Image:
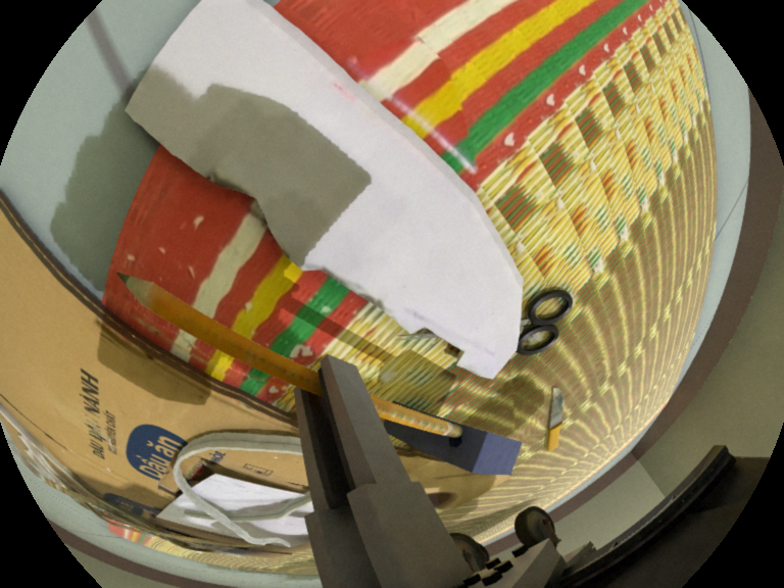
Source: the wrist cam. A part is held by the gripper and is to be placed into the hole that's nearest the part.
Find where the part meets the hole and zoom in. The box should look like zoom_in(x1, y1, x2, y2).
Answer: zoom_in(400, 390, 510, 500)
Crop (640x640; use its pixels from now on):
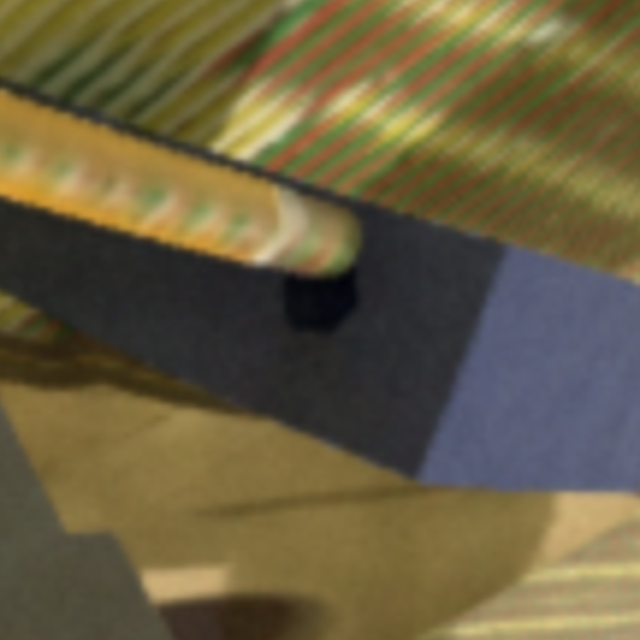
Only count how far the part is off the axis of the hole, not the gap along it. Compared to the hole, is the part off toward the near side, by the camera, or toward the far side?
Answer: Toward the near side, 2 mm.
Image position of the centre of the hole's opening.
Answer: [320, 292]
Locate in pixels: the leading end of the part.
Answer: [334, 243]
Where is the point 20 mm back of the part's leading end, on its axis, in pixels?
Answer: [203, 206]
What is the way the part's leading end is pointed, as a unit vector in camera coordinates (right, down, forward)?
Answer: [0.70, 0.49, 0.52]
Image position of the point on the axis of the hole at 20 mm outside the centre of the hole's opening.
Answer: [189, 257]
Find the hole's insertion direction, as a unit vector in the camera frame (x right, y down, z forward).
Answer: [0.70, 0.50, 0.50]
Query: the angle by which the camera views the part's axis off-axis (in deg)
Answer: 34
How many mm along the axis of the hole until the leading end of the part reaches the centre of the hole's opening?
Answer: 3 mm
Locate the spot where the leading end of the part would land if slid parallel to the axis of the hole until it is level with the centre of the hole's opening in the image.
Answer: [349, 248]
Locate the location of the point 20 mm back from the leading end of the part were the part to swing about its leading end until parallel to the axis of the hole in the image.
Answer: [202, 203]
